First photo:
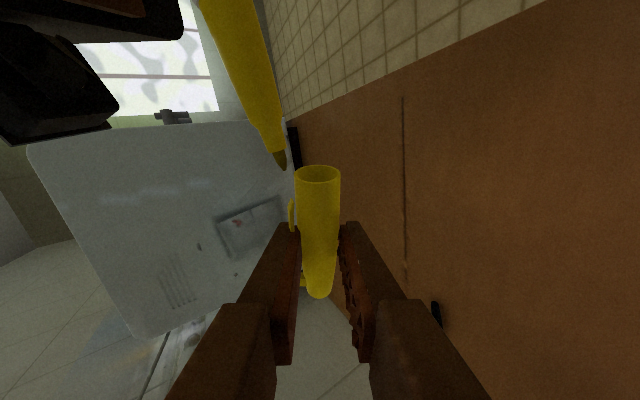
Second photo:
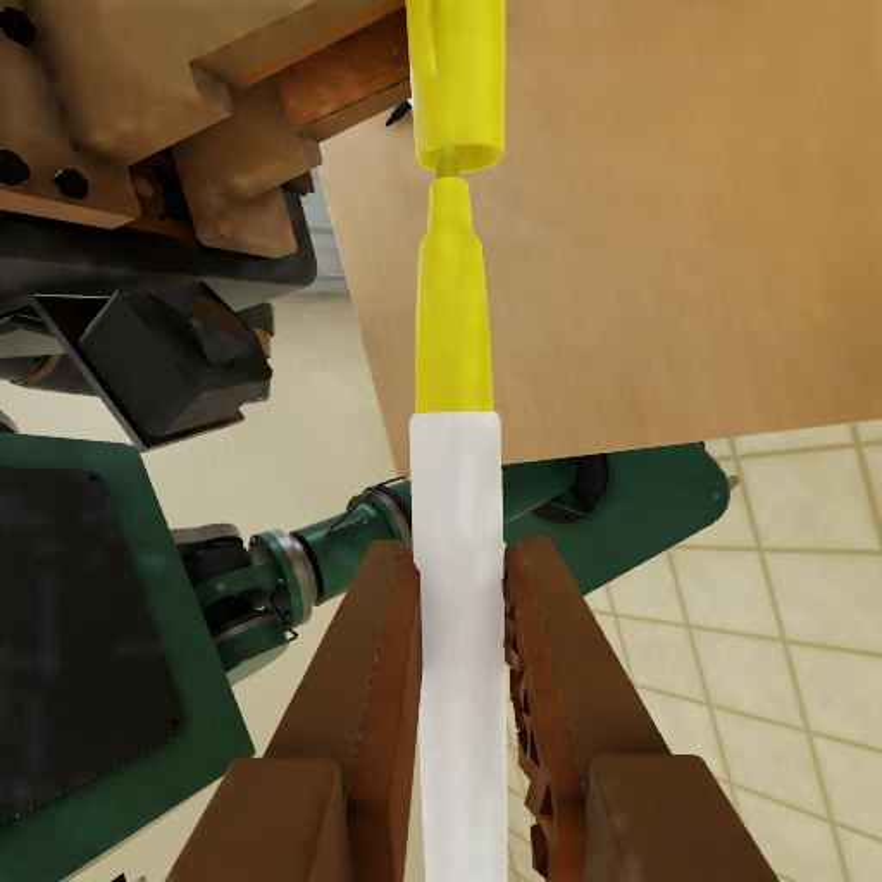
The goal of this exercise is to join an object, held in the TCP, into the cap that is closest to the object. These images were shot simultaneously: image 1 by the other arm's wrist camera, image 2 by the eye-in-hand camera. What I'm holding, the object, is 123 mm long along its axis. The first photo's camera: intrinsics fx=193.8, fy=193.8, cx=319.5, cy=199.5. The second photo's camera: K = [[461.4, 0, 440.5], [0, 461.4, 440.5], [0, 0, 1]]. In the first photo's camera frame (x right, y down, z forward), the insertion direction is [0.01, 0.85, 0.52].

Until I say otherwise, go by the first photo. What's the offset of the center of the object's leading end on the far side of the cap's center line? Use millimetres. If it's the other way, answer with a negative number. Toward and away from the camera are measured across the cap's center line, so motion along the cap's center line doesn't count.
1.6

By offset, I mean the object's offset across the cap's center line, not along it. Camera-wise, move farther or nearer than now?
Nearer

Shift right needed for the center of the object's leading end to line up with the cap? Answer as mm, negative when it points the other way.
9.0

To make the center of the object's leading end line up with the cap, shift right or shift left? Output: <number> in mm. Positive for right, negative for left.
9.0

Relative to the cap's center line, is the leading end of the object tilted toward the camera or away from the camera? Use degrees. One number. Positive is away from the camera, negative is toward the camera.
-5
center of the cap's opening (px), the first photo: [317, 173]
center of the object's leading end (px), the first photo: [284, 170]
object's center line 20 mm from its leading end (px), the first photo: [257, 91]
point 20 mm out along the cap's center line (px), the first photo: [315, 92]
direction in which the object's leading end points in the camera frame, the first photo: [0.24, 0.86, 0.46]
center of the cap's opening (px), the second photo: [459, 159]
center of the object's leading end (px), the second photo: [447, 142]
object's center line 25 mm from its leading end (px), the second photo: [452, 331]
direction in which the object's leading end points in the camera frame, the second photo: [-0.03, -1.00, -0.01]
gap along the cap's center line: 0.7 mm
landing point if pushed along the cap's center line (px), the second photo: [447, 136]
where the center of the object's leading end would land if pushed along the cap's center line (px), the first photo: [285, 172]
